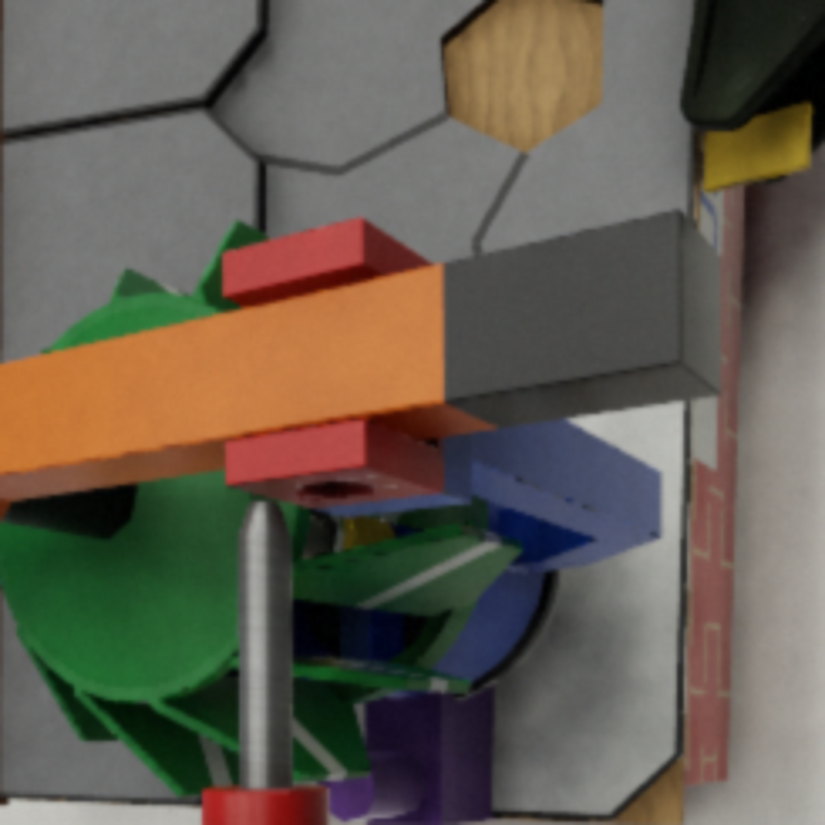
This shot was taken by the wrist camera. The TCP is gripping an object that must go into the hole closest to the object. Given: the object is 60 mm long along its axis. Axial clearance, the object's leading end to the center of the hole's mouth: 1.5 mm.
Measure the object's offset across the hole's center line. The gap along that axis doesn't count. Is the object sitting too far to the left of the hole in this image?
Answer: Yes
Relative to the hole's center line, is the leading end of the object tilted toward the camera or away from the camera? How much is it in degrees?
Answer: 0.0 deg
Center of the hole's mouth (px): (335, 489)
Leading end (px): (264, 502)
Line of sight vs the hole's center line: 79.5 deg
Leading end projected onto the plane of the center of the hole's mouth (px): (264, 488)
